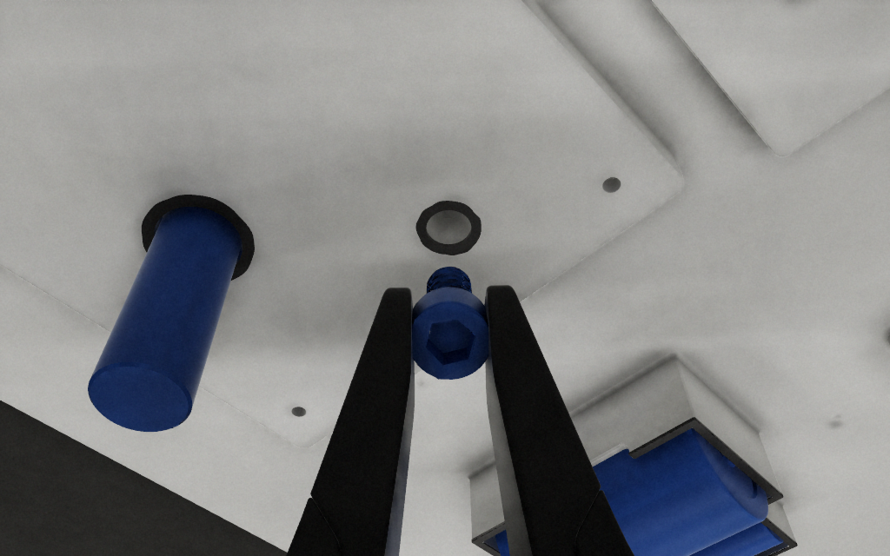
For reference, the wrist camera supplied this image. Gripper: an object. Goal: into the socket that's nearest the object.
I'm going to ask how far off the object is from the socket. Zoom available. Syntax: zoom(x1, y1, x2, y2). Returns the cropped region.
zoom(310, 120, 670, 480)
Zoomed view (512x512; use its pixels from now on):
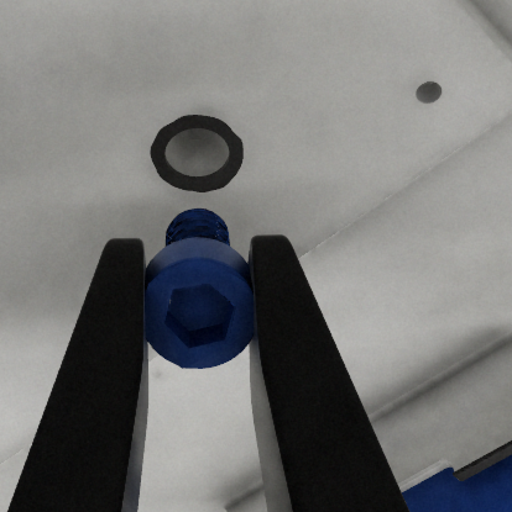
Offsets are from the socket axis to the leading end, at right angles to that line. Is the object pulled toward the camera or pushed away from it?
pushed
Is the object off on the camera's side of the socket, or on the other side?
the other side
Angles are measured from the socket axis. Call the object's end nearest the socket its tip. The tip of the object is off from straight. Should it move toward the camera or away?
toward
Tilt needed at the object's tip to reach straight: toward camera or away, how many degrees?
Toward, 22.1°
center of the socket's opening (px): [197, 154]
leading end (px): [197, 237]
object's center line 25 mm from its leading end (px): [198, 305]
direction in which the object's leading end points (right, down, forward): [0.00, -0.28, 0.96]
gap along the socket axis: 14.8 mm
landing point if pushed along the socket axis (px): [195, 169]
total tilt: 22.1°
